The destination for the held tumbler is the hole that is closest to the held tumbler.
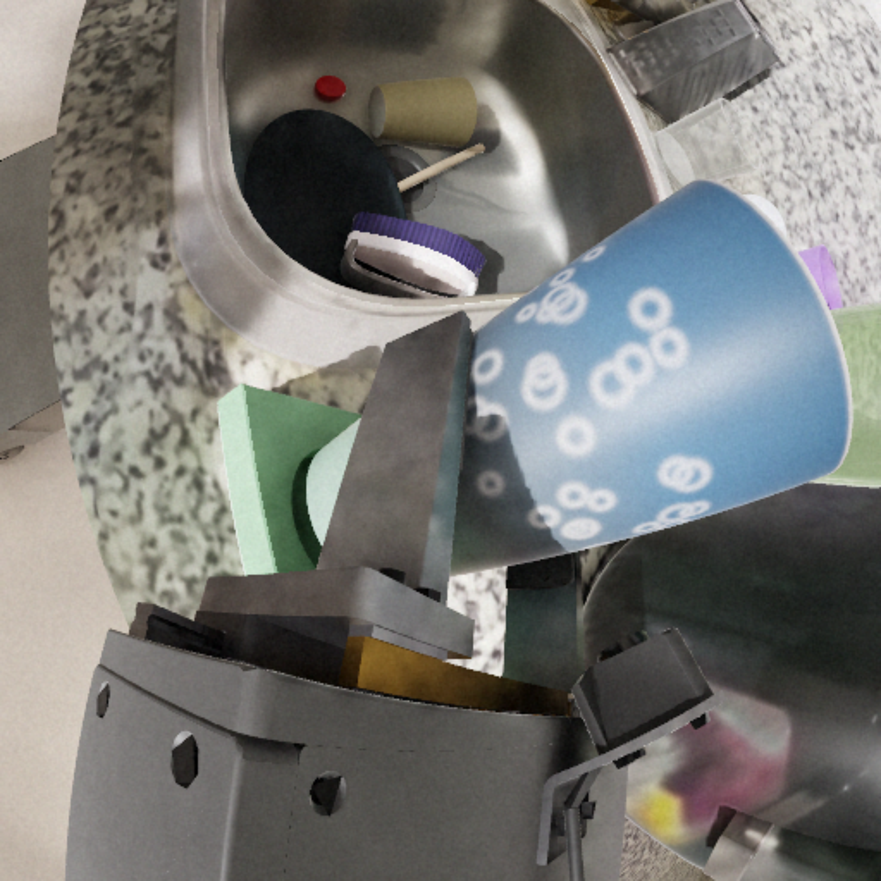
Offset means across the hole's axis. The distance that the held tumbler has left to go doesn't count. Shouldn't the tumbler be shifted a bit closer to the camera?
No
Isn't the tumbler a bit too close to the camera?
Yes
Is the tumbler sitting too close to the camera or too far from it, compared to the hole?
Too close
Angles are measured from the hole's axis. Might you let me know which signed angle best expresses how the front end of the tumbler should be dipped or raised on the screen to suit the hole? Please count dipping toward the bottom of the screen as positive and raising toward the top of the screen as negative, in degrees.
-2°
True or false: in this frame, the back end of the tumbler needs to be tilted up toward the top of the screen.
False
